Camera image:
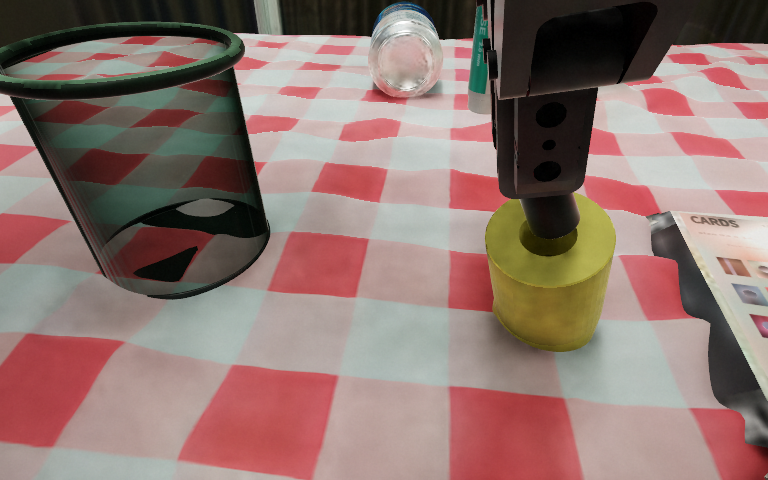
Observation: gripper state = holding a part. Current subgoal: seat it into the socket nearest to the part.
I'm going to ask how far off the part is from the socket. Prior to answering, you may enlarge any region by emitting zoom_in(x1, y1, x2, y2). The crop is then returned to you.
zoom_in(490, 170, 610, 290)
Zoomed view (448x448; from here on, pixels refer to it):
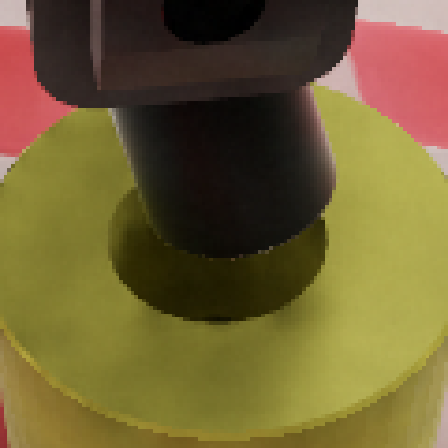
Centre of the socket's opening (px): (215, 237)
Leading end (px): (239, 189)
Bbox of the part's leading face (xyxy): [145, 122, 337, 261]
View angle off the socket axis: 37 deg
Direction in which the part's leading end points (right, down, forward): [0.45, 0.64, 0.63]
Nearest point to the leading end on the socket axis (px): (215, 188)
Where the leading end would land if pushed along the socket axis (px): (237, 239)
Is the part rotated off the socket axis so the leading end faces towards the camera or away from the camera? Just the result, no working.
Towards
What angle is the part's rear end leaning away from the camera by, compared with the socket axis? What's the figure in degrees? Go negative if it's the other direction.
+4
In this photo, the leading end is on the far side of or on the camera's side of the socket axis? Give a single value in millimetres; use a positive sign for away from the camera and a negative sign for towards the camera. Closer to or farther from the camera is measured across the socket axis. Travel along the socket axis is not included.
-0.1
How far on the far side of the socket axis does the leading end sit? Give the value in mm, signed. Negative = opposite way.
-0.1
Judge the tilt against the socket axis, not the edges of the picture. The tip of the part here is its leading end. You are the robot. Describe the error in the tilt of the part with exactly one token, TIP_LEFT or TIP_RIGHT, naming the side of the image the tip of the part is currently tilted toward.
TIP_RIGHT
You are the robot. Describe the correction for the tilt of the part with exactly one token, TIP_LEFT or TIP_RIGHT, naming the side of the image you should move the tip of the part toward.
TIP_LEFT
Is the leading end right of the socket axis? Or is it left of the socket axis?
Right
